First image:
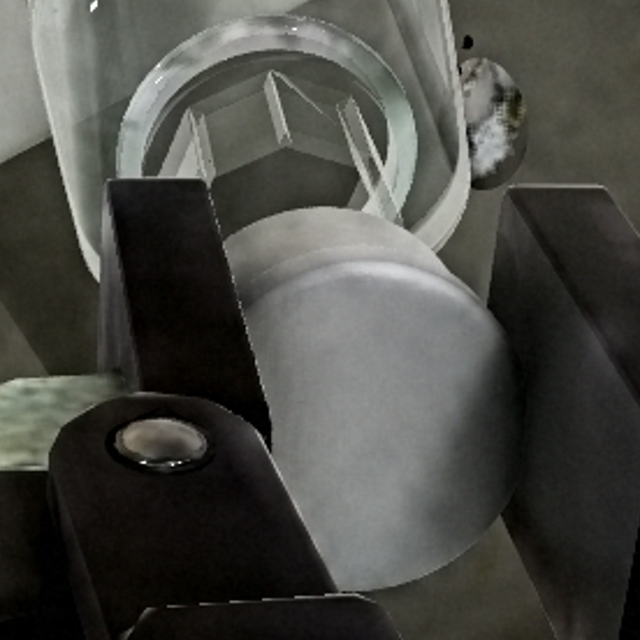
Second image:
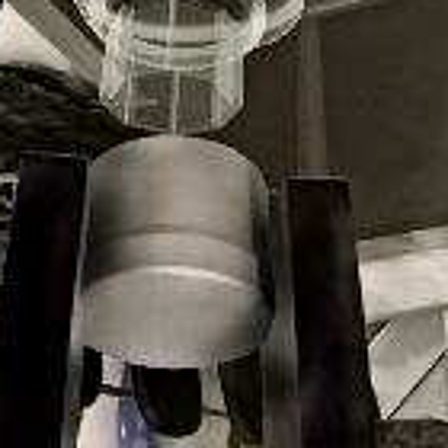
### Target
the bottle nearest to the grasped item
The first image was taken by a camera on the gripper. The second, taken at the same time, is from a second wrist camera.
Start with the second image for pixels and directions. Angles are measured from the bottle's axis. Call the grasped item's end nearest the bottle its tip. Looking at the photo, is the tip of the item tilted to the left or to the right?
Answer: To the left.
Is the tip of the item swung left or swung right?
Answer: It's swung left.
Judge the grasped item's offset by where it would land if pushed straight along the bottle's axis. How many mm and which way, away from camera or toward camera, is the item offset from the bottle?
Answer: 5 mm away from the camera.
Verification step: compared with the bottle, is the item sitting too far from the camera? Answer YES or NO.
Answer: YES
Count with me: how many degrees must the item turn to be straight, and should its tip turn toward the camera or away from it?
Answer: 15 degrees, toward the camera.
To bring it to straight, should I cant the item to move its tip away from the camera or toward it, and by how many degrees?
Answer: Tip toward the camera, 15°
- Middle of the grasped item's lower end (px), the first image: (314, 358)
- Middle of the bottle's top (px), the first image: (284, 236)
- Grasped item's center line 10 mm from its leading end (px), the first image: (338, 396)
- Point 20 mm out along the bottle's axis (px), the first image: (317, 370)
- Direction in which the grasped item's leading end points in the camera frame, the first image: [0.01, -0.33, 0.95]
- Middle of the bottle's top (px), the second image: (170, 103)
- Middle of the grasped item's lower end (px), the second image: (174, 195)
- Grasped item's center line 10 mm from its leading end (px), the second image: (172, 261)
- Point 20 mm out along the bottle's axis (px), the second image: (159, 253)
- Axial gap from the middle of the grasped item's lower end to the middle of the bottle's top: 11 mm
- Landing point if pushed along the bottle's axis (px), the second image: (178, 121)
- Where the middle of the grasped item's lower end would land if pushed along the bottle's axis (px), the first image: (297, 288)
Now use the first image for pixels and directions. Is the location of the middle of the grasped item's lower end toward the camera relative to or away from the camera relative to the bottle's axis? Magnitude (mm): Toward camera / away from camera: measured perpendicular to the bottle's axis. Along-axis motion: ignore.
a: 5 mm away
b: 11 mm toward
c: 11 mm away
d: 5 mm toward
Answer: a
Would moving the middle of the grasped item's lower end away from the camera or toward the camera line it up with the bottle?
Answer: Toward
